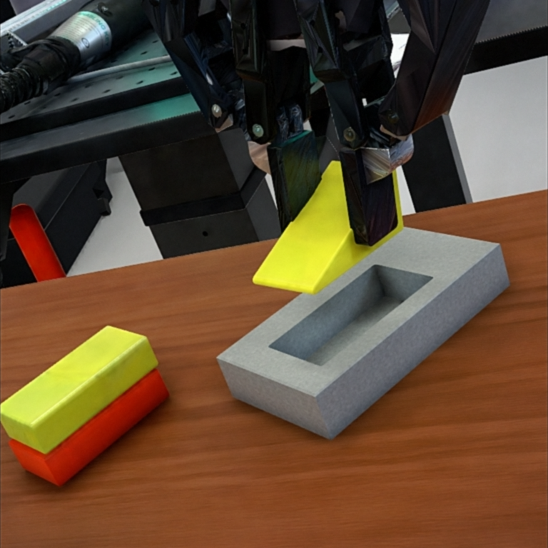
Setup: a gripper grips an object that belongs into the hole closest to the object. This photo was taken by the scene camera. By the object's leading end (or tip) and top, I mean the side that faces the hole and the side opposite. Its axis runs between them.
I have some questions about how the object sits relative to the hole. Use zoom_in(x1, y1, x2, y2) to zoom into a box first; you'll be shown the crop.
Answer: zoom_in(240, 140, 520, 420)
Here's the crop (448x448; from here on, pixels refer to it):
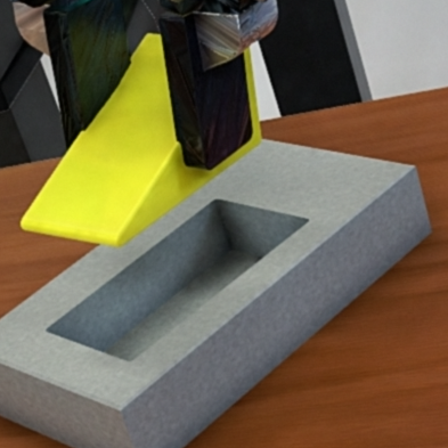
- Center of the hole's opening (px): [177, 274]
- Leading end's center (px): [145, 186]
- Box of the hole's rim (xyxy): [43, 198, 310, 363]
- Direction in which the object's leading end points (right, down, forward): [0.18, 0.89, 0.41]
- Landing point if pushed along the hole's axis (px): [175, 275]
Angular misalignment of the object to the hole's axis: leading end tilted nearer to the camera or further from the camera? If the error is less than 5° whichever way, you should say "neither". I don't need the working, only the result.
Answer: neither
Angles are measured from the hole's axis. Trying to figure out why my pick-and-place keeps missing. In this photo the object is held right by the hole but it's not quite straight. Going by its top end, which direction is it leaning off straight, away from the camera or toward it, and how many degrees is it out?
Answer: Away from the camera, 2°
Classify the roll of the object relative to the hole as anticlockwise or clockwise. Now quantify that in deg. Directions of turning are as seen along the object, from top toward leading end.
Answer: 11° anticlockwise
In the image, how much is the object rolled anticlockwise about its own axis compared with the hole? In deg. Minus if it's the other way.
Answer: 11
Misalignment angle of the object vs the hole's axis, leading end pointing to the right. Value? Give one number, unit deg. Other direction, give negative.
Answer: -8
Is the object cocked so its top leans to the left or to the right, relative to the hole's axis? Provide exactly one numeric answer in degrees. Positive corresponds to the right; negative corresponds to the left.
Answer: 8
